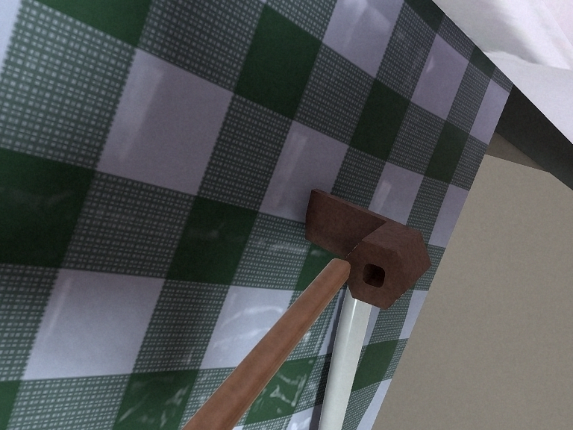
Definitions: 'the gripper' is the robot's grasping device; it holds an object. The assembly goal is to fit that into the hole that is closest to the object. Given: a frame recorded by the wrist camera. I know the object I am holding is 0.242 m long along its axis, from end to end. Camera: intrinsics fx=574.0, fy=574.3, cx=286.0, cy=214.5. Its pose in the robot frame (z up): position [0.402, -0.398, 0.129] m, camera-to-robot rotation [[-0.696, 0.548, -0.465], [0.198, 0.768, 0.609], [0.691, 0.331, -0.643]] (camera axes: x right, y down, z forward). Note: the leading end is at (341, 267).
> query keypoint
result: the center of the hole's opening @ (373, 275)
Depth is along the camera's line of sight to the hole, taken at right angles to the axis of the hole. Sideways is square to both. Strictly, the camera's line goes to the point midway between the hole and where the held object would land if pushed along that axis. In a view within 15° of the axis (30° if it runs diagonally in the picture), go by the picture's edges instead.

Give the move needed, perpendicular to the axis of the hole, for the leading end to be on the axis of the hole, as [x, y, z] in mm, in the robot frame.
[-1.1, 2.5, 8.0]
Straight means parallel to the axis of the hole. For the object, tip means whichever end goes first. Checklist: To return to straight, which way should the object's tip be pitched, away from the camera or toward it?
The tip should be pitched 5° toward the camera.
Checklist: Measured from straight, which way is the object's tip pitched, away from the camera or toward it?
The tip is pitched 5° away from the camera.
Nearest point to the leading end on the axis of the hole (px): (366, 282)
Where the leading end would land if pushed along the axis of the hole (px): (349, 261)
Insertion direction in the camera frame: [0.52, -0.26, 0.81]
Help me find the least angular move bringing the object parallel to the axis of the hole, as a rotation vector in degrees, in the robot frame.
[4, 8, 0]
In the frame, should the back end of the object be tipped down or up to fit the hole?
up
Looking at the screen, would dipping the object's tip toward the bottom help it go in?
Yes
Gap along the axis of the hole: 6 mm
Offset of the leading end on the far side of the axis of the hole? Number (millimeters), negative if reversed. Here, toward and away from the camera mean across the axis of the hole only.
3
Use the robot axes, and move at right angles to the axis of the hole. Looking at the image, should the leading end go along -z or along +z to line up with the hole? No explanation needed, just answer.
+z
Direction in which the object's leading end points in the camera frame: [0.39, -0.30, 0.87]
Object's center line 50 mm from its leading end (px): (269, 354)
